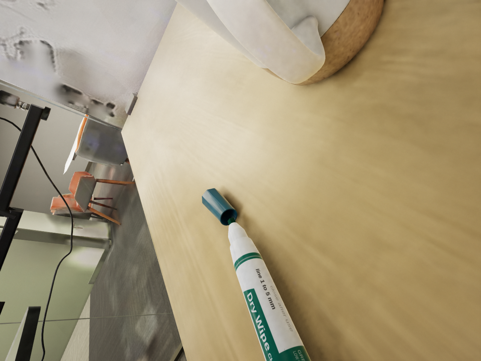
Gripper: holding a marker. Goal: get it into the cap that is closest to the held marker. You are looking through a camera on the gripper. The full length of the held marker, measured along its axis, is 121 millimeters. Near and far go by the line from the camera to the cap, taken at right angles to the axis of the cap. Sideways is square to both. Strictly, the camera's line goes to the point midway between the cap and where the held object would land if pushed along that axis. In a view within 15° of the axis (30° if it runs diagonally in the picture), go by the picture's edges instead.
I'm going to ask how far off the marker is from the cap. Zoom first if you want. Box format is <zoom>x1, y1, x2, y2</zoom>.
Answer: <zoom>200, 170, 300, 270</zoom>
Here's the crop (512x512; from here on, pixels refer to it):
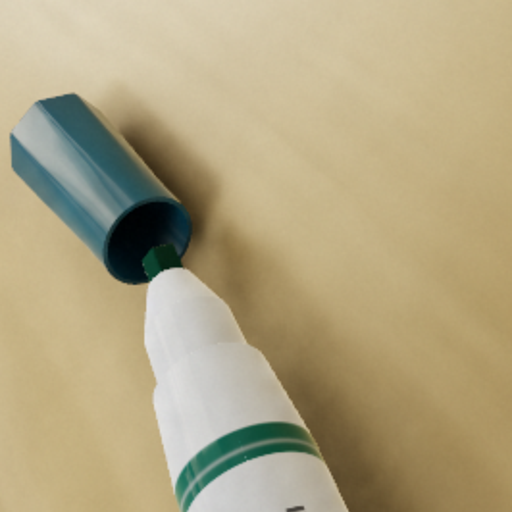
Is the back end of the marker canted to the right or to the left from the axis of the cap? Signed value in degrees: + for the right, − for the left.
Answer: -15
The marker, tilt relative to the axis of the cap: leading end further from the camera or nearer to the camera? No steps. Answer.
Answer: nearer
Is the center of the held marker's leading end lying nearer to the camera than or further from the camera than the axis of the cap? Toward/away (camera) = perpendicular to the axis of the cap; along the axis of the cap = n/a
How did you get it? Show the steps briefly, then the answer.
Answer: Leading end at (159,246), cap at (148,241)
Gap along the axis ≈ 5.3 mm
Pushed straight in, it lands at (143,228)
Its miss has a component of 12.8 px nearer to the camera
Scale that way ≈ 5.25 px/mm
Offset = 12.8 / 5.25 = 2.4 mm
Final answer: nearer
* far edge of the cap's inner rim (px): (170,265)
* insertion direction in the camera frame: [-0.48, -0.37, 0.79]
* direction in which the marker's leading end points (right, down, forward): [-0.32, -0.59, 0.74]
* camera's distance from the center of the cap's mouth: 18.4 cm
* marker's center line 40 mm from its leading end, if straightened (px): (316,417)
